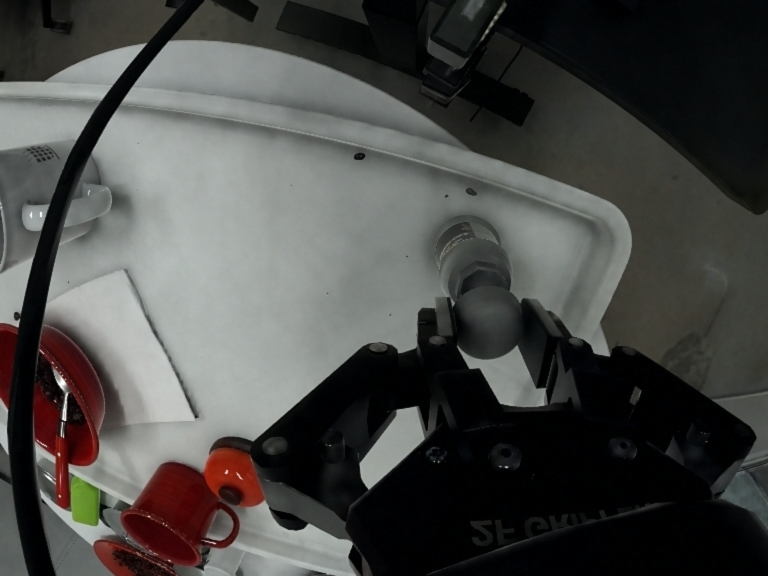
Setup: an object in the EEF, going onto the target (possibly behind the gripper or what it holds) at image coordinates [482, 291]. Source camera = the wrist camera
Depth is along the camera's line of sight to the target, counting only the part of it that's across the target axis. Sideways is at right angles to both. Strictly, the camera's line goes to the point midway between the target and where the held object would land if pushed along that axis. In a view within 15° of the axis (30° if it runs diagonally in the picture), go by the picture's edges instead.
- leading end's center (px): [486, 318]
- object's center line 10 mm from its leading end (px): [489, 332]
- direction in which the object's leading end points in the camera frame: [0.07, -0.48, 0.88]
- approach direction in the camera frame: [0.08, -0.38, 0.92]
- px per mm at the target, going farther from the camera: 2.0
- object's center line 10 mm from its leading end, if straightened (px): [490, 329]
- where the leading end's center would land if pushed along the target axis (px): [478, 297]
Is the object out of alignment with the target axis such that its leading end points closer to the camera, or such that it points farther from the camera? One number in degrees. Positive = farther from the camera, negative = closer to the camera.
-6
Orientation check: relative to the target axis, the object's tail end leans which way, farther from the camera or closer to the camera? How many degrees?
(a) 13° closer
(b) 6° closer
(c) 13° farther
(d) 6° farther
d
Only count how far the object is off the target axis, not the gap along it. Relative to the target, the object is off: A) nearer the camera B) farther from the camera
B
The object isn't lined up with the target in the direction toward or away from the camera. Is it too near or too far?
Too far
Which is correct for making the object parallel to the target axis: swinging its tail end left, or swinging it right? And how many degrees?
right, 2°
